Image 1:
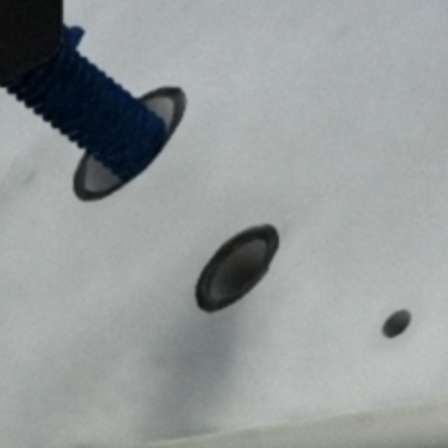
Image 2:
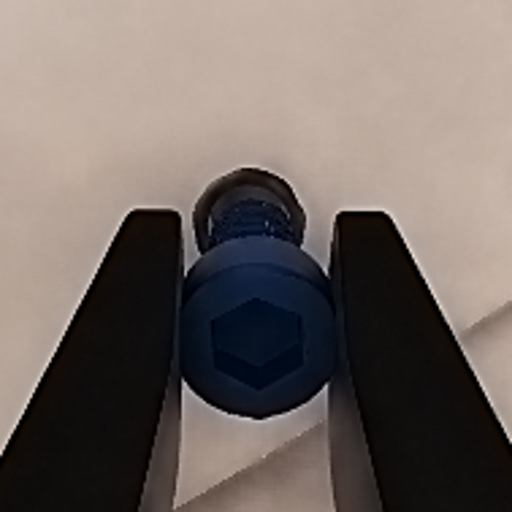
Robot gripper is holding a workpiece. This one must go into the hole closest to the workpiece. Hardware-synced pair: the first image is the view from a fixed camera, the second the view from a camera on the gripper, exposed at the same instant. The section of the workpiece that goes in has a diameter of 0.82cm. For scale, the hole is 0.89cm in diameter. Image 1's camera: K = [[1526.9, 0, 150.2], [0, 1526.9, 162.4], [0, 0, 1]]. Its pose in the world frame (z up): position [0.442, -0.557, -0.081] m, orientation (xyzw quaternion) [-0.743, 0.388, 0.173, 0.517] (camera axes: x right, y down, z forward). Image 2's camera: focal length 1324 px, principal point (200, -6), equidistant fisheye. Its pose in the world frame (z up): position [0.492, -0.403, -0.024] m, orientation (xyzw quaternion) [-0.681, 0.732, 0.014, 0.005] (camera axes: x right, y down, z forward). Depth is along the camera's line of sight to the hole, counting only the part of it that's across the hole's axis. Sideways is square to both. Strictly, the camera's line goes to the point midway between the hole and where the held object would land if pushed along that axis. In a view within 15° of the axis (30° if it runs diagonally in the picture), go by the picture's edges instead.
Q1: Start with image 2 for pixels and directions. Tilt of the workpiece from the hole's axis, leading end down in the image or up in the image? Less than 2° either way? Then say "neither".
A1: up

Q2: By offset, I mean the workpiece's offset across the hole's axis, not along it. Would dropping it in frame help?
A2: Yes

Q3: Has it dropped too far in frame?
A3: No

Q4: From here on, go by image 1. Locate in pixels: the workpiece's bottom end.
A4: (143, 150)

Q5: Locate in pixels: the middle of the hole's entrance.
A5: (236, 266)

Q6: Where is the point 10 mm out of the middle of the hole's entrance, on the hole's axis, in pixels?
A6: (179, 213)

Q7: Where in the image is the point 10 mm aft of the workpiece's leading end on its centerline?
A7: (76, 98)

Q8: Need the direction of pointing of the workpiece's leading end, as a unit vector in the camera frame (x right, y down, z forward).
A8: [0.72, 0.56, 0.41]

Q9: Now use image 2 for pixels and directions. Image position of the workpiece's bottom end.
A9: (252, 239)

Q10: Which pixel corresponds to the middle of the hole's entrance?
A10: (248, 225)

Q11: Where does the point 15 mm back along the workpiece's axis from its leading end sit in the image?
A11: (254, 289)

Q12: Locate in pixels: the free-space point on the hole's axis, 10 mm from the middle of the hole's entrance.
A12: (249, 243)

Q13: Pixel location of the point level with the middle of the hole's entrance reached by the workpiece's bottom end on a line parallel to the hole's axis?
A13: (250, 205)

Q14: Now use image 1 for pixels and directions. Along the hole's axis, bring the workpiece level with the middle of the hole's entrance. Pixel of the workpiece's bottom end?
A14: (249, 252)

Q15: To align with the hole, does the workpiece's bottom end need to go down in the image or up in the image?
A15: down

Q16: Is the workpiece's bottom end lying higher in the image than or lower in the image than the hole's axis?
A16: higher

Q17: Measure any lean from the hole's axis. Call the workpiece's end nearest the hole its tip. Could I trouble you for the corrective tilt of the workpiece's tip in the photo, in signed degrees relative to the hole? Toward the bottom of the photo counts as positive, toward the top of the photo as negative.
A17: +5°

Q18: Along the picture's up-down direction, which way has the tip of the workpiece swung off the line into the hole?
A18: Upward
